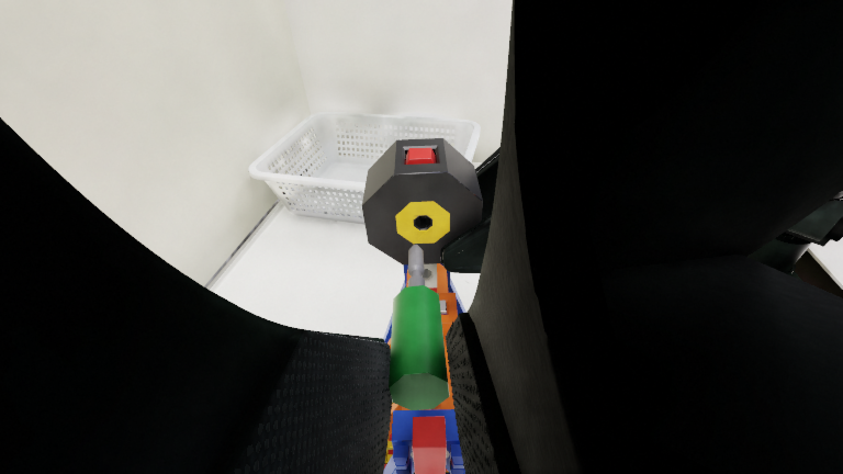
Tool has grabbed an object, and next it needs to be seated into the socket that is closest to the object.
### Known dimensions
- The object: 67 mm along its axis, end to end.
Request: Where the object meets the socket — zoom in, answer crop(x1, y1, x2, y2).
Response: crop(330, 190, 460, 320)
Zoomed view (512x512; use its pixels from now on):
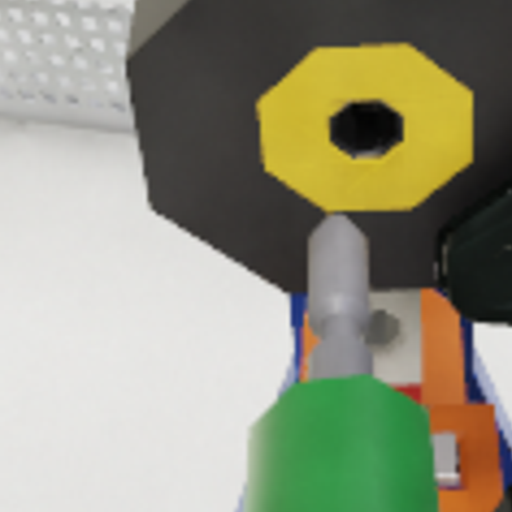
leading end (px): x=336, y=224
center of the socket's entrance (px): x=366, y=131
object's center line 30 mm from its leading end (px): x=342, y=417
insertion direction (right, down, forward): [-0.03, -0.65, 0.76]
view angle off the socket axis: 39 deg
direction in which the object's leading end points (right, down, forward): [-0.03, -0.53, 0.85]
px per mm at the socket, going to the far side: 7.4
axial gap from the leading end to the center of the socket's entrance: 7.7 mm
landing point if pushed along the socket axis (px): x=335, y=176
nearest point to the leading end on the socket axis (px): x=369, y=178

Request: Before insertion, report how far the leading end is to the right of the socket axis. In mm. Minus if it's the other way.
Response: -3.4

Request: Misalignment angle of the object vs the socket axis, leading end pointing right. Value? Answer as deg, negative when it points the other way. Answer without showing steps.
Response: 0

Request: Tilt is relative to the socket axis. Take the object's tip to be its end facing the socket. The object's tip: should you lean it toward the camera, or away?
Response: toward

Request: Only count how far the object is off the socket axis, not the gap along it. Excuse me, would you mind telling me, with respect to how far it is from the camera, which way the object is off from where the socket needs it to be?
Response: Too far from the camera

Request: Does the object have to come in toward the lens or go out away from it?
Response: in
